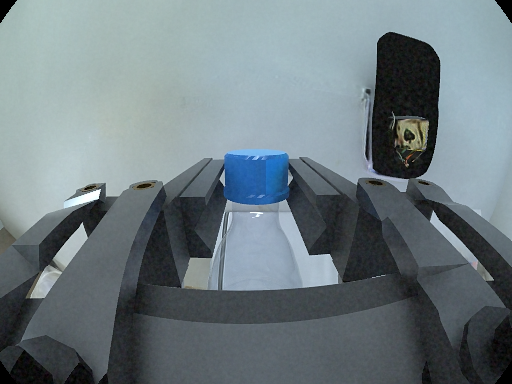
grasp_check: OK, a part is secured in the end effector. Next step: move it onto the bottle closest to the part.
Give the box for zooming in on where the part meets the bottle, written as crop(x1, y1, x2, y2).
crop(200, 130, 320, 250)
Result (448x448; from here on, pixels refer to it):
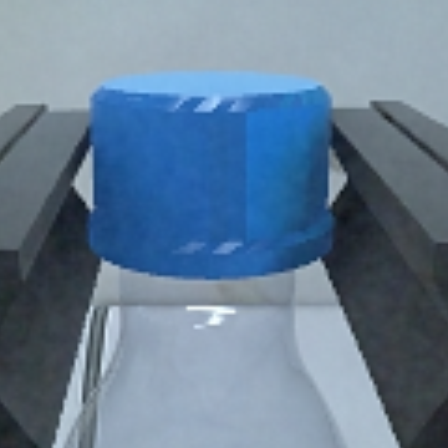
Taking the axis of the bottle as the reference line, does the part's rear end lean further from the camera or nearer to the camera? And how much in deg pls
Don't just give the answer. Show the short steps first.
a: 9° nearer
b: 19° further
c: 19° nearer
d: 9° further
If it were straight, the part would be seen about 63° from end-on
It's seen about 72° from end-on
Its rear end leans 72 - 63 = 9° further from the camera, so its lower end points nearer to the camera
Answer: d
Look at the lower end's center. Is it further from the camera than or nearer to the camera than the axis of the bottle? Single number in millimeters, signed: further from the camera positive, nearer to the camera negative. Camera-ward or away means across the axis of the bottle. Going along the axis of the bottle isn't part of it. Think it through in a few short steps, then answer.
Lower end at x=210, y=237, bottle at x=207, y=275
Gap along the axis ≈ 8.6 mm
Pushed straight on, it lands at x=210, y=292
Its miss has a component of 17.3 px nearer to the camera
Scale that way ≈ 3.52 px/mm
Offset = 17.3 / 3.52 = 4.9 mm
Answer: -4.9
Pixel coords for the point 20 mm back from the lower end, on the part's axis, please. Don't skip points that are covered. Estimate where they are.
x=210, y=88
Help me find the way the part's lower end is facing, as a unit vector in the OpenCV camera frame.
[0.00, 0.95, 0.30]
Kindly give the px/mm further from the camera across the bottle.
3.4
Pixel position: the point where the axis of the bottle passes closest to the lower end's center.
x=207, y=221
